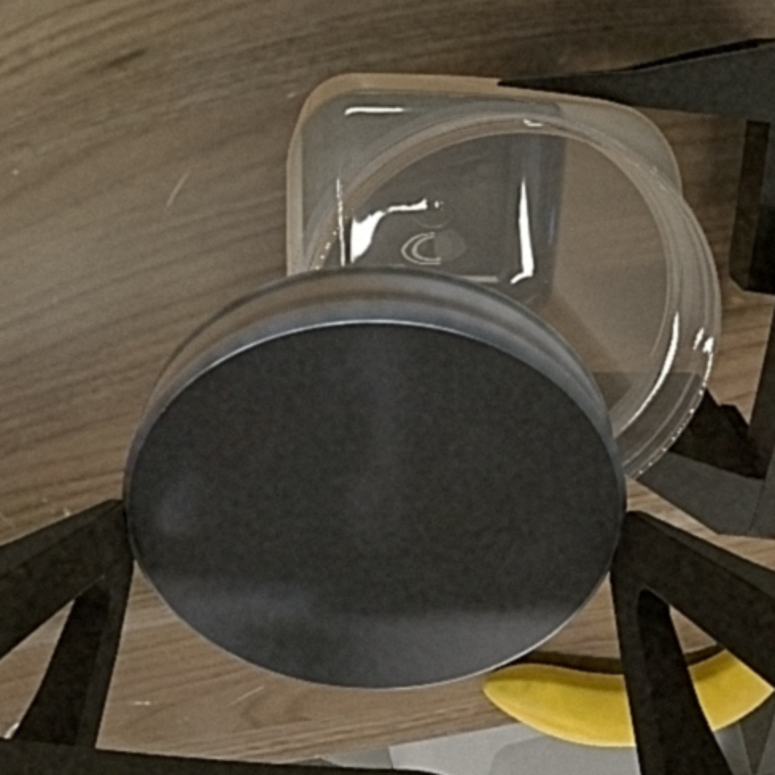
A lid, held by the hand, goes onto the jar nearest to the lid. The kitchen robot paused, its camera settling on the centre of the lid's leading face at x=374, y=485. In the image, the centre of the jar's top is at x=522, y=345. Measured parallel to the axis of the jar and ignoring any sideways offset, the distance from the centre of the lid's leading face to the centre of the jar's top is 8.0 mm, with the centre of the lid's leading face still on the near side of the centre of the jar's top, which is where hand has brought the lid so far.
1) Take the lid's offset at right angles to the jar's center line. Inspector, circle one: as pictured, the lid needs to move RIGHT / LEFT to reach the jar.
Right

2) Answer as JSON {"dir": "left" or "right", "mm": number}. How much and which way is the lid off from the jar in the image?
{"dir": "left", "mm": 33}

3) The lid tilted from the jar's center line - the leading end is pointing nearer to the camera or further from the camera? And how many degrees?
nearer, 6°

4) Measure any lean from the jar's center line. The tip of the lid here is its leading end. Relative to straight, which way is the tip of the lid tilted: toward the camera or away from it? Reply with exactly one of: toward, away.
toward

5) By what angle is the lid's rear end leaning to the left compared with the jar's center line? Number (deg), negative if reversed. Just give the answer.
6

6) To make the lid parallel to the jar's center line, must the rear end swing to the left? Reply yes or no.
no

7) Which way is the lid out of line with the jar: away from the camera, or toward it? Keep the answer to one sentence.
It is out of line away from the camera.
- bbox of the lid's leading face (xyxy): [137, 262, 611, 637]
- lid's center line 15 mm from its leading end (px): x=373, y=543
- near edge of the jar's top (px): x=462, y=131
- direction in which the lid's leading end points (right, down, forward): [0.03, -0.69, 0.72]
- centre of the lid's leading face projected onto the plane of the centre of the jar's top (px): x=372, y=462
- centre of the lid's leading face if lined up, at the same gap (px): x=532, y=363
